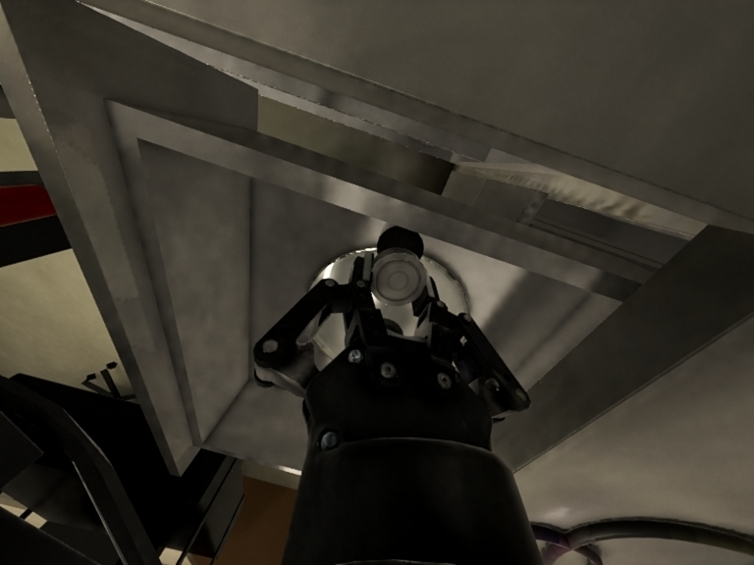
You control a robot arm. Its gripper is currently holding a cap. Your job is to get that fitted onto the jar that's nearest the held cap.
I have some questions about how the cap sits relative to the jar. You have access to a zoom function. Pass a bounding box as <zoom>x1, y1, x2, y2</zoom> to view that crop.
<zoom>340, 200, 450, 310</zoom>
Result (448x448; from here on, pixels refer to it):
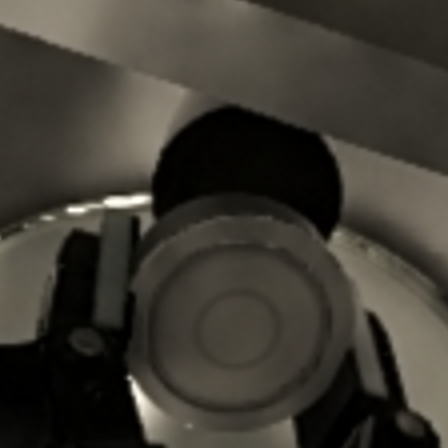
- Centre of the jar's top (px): [245, 199]
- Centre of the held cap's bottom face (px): [227, 301]
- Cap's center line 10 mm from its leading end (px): [235, 323]
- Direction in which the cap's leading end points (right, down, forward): [-0.06, -0.43, 0.90]
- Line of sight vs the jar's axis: 20.3°
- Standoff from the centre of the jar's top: 33 mm
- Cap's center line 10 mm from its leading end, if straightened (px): [225, 326]
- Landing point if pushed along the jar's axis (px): [233, 232]
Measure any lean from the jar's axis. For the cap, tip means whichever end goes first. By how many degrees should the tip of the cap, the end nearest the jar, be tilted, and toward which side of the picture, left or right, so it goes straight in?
9.5° to the right
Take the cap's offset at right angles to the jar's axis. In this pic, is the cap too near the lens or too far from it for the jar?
Too far
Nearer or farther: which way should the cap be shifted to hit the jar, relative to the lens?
Nearer
